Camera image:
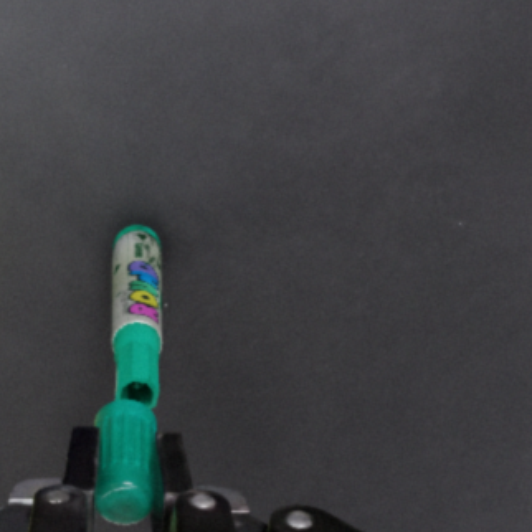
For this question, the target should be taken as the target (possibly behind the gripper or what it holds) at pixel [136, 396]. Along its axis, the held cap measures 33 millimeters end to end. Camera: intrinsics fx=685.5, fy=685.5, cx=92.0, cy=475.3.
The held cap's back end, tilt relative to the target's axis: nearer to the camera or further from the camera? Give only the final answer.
further

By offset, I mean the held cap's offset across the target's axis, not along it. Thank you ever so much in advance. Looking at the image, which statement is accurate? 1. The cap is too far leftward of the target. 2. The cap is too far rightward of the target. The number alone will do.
1

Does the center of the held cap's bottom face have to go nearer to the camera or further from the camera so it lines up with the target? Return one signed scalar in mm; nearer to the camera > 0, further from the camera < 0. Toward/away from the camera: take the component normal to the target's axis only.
0.5

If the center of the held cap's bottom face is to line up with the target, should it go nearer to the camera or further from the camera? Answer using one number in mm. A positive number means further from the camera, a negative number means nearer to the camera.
-0.5

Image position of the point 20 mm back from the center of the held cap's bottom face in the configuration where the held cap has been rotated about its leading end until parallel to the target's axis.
x=124, y=470

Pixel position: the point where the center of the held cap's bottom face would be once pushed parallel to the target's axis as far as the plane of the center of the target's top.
x=125, y=397

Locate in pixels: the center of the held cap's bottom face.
x=124, y=424

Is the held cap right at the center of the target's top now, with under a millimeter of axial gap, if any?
no

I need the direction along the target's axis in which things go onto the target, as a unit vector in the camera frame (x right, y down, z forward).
[0.05, -0.63, 0.77]
